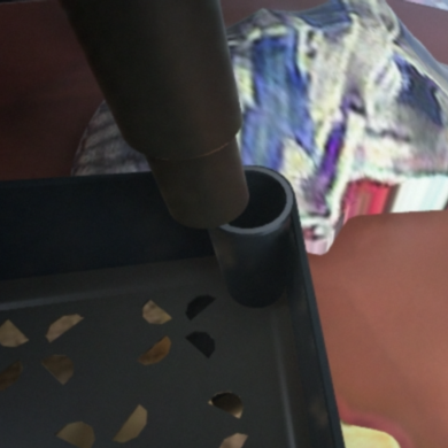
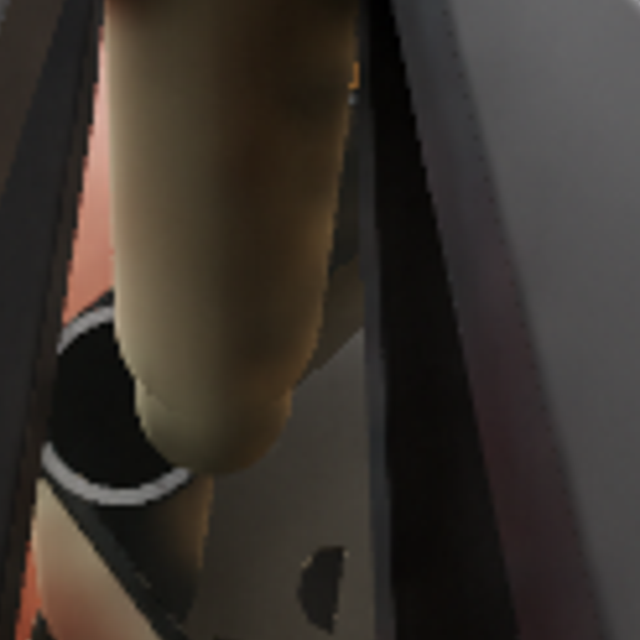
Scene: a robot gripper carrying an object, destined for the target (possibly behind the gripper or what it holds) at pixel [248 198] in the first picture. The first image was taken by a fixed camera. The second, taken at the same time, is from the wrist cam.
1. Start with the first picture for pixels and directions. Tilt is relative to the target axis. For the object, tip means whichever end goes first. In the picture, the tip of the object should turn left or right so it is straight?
left

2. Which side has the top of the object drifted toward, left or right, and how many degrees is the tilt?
Left, 4°

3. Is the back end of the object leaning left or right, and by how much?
Left, 4°

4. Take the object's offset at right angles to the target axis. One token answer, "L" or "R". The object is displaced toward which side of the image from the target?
L

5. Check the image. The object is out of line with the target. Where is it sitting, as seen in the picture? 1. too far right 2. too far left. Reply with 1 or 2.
2

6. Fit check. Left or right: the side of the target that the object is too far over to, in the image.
Left

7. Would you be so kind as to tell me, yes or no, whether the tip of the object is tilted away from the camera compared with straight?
No

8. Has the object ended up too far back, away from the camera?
No

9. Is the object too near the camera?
Yes

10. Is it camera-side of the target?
Yes.
